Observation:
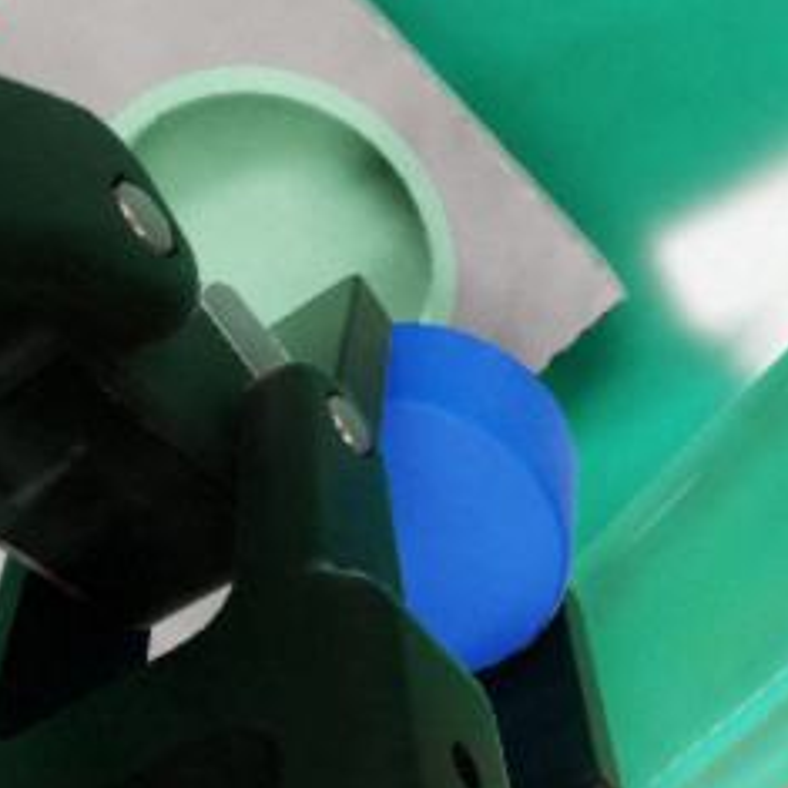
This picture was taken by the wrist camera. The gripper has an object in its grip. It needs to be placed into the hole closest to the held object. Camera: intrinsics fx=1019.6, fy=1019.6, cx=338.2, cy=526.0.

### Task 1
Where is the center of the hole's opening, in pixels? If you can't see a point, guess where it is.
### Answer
[254, 284]
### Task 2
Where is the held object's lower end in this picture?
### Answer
[414, 471]
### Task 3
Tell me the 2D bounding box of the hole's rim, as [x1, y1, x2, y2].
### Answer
[77, 91, 433, 447]
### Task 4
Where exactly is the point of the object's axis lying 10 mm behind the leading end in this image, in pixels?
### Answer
[400, 517]
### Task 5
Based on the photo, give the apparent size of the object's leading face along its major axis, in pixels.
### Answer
319
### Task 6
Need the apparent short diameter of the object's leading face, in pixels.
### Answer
268
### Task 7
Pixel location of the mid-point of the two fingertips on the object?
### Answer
[397, 483]
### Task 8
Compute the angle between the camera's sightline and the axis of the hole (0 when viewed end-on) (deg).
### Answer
18
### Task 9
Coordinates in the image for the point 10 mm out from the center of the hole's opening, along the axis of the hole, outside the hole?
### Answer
[240, 310]
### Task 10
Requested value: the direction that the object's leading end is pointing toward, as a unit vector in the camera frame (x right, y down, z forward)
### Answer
[0.22, -0.56, 0.80]
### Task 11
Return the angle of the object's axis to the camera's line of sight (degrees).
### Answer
33
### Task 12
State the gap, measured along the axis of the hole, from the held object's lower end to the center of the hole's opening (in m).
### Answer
0.005
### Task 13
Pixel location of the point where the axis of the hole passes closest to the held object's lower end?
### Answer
[247, 297]
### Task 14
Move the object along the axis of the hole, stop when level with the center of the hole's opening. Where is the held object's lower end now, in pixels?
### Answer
[415, 453]
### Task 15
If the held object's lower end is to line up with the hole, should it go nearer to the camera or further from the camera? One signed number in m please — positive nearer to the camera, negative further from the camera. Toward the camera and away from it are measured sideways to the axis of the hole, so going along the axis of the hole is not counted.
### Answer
0.016
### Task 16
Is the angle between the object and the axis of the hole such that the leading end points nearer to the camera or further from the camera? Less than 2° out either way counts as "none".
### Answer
Nearer
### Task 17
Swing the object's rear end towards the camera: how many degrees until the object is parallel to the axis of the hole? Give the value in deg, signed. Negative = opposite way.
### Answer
8
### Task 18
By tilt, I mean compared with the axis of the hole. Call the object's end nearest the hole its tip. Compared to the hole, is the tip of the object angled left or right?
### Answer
Right.
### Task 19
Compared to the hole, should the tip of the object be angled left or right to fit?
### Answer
Left.
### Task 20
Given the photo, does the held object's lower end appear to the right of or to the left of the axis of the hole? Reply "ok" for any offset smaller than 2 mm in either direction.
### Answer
Right
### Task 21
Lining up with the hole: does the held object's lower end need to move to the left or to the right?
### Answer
Left
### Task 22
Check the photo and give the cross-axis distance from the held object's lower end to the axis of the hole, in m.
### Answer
0.028
